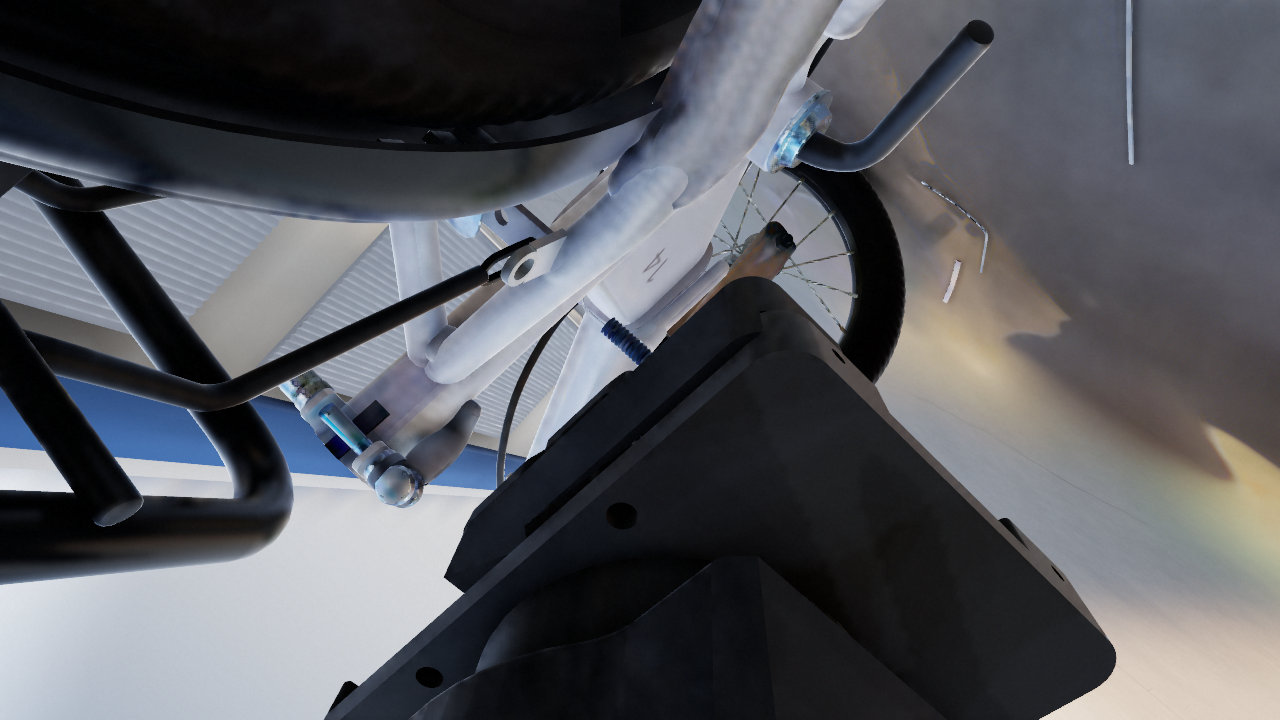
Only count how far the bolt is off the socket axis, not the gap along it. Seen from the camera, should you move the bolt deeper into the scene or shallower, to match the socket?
Shallower

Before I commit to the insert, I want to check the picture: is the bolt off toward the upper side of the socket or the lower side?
It's off toward the upper side in the picture.
